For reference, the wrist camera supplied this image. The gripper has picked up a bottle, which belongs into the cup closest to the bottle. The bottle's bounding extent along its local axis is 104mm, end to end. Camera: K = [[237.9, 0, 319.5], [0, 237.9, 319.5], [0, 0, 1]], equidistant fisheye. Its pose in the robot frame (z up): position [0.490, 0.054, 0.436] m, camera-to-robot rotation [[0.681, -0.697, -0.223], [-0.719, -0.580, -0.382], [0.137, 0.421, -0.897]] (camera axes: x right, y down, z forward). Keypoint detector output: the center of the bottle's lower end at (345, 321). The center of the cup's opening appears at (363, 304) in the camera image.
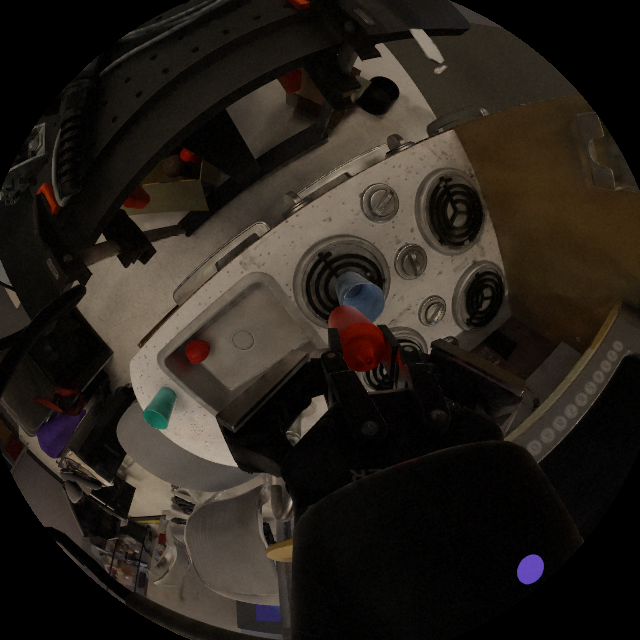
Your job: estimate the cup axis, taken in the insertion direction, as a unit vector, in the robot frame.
[0.00, 0.00, -1.00]
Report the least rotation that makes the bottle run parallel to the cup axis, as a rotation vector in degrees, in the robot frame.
[13, -5, 0]
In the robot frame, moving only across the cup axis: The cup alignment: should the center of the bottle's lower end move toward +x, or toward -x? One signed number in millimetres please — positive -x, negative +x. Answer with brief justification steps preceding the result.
Move to the right ≈ 23.0 mm, along [0.69, -0.73, 0.00]
Move toward the bottom of the picture ≈ -10.5 mm, along [-0.73, -0.69, 0.00]
x: 23.0 × 0.69 + -10.5 × -0.73 = 23.5 mm
So: -23.5
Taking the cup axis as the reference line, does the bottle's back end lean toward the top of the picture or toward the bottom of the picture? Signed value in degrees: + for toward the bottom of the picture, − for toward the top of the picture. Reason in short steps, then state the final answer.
Leading end at (345, 321)
50 mm back along its center line: (353, 335)
If it were straight, that would be at (359, 347)
The difference has a component of 12.4 px toward the top of the picture
At about 1.1 px/mm, that's 12.4 / 1.1 = 11.3 mm
Its back end leans asin(11.3 / 50) = 13° that way, so its leading end points toward the bottom of the picture
So: -13
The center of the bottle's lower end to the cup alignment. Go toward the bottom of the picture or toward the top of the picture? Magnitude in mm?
Up, 10.5 mm
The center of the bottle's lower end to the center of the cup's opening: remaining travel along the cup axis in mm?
14.2 mm
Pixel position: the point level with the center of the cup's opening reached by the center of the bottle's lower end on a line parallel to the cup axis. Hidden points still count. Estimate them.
(341, 315)
